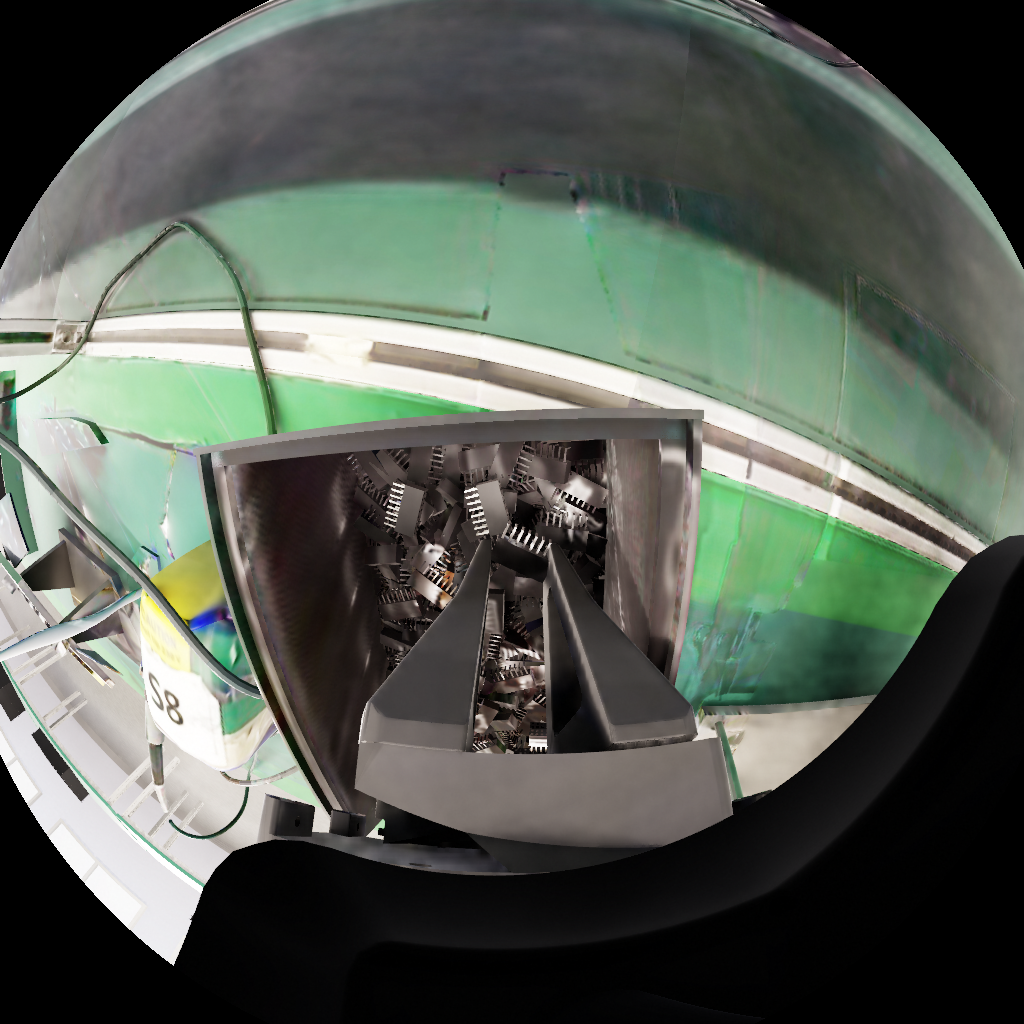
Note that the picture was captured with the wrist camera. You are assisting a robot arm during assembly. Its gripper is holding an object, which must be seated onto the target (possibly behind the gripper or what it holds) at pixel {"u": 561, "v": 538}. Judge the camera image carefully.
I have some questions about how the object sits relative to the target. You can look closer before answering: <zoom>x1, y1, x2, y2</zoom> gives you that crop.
<zoom>420, 430, 620, 630</zoom>
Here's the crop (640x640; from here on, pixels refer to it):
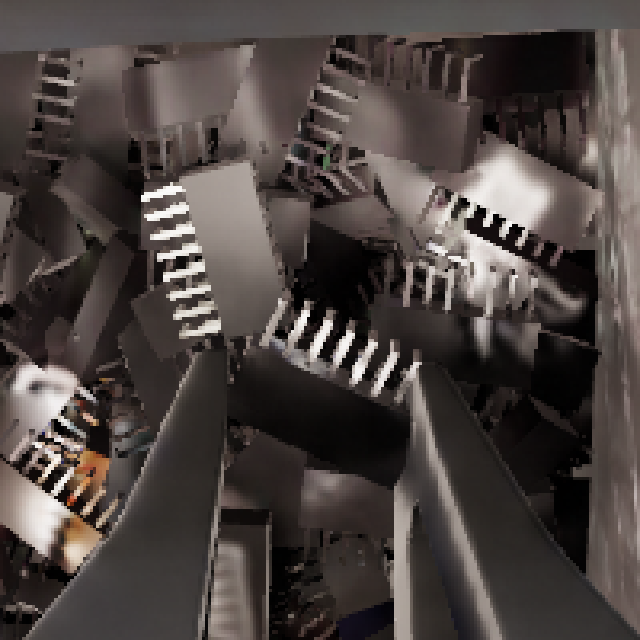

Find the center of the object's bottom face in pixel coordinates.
(336, 380)

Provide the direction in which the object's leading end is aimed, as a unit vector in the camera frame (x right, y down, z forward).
[0.09, -0.27, 0.96]

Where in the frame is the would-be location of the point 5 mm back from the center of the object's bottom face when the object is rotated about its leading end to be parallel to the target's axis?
(333, 396)

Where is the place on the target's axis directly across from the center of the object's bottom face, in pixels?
(456, 403)

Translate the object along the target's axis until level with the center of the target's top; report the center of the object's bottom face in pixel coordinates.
(346, 327)

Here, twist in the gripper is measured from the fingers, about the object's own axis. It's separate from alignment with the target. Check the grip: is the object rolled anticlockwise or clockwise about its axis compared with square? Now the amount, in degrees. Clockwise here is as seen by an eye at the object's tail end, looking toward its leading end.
Clockwise, 20°

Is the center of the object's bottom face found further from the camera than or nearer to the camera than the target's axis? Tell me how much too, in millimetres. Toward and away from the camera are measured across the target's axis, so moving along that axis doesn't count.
Nearer, 1.9 mm

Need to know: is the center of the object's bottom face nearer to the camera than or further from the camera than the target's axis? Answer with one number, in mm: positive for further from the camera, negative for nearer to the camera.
-1.9

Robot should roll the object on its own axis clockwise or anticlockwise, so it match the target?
anticlockwise
